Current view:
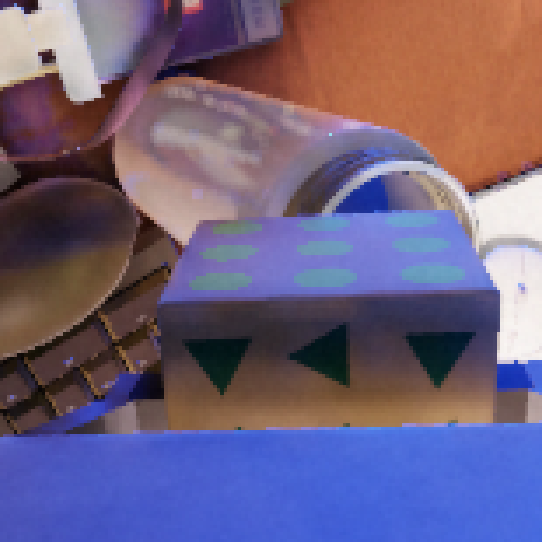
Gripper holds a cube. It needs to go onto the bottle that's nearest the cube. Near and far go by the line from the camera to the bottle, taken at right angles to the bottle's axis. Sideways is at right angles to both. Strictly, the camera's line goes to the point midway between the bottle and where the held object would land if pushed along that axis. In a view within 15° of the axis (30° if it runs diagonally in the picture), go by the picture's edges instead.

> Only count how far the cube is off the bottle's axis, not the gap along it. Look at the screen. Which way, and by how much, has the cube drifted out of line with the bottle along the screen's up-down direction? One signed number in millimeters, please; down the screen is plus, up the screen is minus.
+24 mm
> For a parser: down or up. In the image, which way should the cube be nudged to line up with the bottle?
up
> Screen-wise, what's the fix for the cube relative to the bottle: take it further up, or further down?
Take it further up on the screen.
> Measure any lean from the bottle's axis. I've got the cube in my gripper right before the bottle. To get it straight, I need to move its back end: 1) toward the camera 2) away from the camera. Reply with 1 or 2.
2
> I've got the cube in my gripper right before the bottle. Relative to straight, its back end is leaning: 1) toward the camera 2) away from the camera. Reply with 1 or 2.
1
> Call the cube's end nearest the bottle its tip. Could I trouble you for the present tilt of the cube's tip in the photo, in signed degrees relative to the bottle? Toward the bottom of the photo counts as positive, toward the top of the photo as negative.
-14°
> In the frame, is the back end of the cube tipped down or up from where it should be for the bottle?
down
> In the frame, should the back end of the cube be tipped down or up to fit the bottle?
up
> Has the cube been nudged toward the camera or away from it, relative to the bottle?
Toward it
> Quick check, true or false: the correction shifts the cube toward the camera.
False
